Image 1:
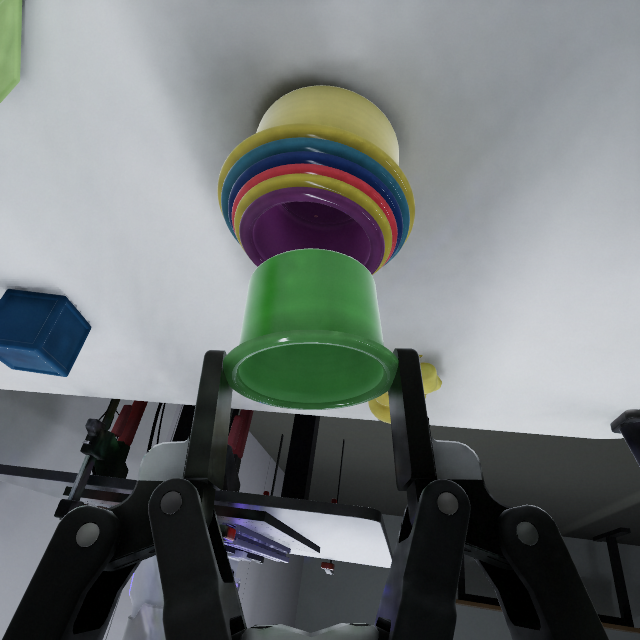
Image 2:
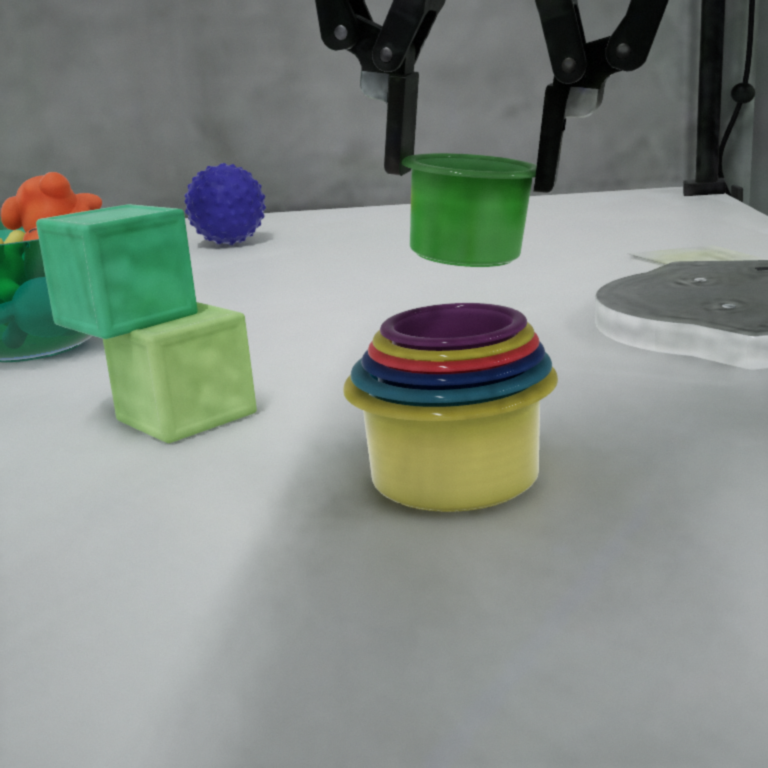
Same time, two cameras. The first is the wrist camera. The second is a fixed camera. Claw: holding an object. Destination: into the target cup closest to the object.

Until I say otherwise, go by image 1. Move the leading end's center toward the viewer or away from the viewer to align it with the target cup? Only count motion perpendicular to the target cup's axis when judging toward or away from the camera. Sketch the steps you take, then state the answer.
Image 1: leading end at (312, 285), target cup at (310, 249)
Image 2: leading end at (464, 255), target cup at (452, 319)
Let g be the gap along the axis, d the offset away from image 1's camera, and s the offset to the right in image 1
s ≈ 3.2 mm
In image 1 it looks 12.5 mm out along the axis: 0.76 g + 0.65 d - 0.01 s = 12.5
In image 2 it looks 25.6 mm out along the axis: 0.97 g - 0.25 d - 0.09 s = 25.6
Solving: g = 24.3 mm, d = -9.2 mm
So: Away
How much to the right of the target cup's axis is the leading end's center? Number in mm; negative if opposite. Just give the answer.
3.2
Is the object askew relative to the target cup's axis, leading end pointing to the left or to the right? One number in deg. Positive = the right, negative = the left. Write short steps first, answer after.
Leading end at (312, 285)
30 mm back along its center line: (311, 361)
If it were straight, that would be at (298, 360)
The difference has a component of 13.1 px to the right
At about 3.12 px/mm, that's 13.1 / 3.12 = 4.2 mm
Its rear end leans asin(4.2 / 30) = 8° that way, so its leading end points to the left
So: -8
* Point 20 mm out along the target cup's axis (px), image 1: (302, 288)
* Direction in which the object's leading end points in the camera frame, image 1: [0.00, -0.85, 0.53]
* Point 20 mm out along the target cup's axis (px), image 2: (450, 271)
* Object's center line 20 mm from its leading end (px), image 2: (468, 205)
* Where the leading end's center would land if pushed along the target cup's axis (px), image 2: (467, 314)
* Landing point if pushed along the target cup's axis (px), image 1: (321, 235)
